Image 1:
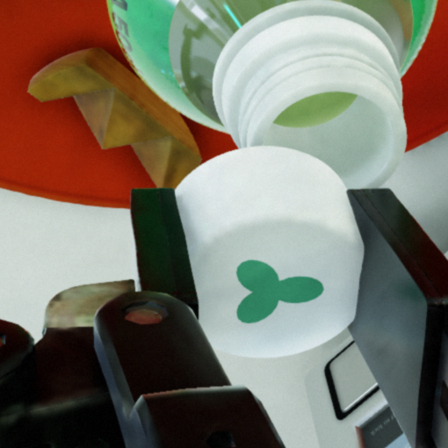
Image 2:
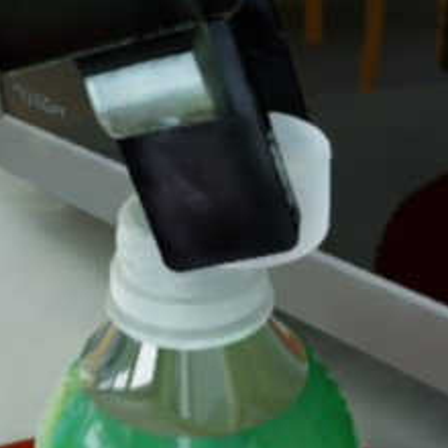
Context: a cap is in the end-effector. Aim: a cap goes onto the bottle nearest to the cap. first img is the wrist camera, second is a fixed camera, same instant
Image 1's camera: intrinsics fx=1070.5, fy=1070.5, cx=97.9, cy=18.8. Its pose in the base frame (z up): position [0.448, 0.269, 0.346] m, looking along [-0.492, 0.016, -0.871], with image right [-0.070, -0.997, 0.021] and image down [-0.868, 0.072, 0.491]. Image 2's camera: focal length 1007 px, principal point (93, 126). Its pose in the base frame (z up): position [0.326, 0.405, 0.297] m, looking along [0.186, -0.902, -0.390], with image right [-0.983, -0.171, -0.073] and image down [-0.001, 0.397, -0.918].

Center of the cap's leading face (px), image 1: (256, 218)
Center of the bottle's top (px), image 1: (328, 147)
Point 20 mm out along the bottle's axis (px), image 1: (357, 230)
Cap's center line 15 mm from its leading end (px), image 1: (271, 284)
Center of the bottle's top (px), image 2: (185, 210)
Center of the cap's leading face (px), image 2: (238, 225)
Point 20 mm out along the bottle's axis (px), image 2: (181, 112)
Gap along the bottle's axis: 3.6 mm
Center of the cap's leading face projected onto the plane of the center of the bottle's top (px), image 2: (238, 243)
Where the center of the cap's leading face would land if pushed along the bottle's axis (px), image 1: (253, 203)
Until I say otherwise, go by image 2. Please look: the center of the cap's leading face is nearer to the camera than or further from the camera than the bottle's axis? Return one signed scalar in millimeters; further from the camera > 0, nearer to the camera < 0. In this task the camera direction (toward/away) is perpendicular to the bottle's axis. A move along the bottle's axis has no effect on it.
-12.8
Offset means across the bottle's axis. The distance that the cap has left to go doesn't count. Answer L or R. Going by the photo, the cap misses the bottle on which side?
R
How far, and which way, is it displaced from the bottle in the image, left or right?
9.4 mm right
